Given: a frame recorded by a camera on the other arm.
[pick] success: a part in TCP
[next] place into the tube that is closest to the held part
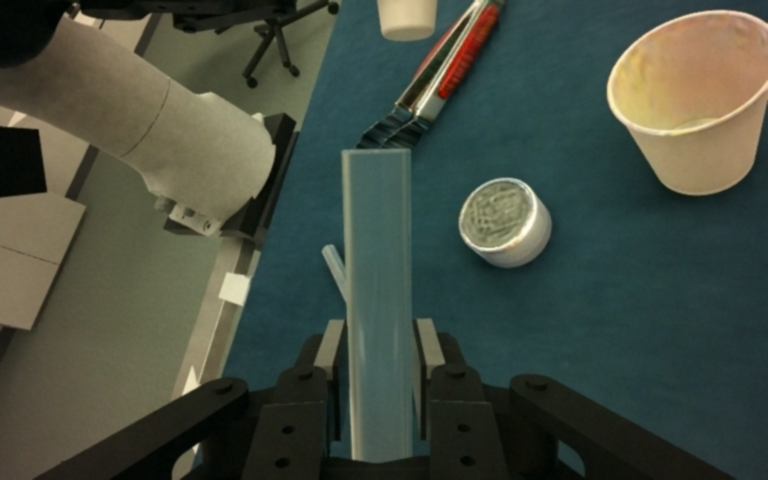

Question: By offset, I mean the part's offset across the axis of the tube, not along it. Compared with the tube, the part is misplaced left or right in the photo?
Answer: Right

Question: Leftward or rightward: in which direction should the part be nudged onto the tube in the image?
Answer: Leftward

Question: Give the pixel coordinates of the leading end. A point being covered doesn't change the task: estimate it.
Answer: (408, 35)

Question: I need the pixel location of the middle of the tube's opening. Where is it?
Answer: (376, 149)

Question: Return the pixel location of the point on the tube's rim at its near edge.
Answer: (374, 149)

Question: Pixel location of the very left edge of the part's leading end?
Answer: (381, 36)

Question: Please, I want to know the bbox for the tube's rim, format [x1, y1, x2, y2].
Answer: [345, 148, 406, 149]

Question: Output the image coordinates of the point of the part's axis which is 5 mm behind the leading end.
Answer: (407, 16)

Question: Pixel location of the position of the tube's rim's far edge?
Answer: (377, 149)

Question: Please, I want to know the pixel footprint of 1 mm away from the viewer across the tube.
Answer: 0.1

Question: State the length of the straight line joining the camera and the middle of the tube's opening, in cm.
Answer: 14.3 cm

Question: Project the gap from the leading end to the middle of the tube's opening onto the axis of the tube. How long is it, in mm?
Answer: 32 mm

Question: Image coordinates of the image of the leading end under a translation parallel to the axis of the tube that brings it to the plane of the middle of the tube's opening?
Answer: (408, 148)

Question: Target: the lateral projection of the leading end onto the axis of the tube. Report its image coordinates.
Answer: (373, 35)
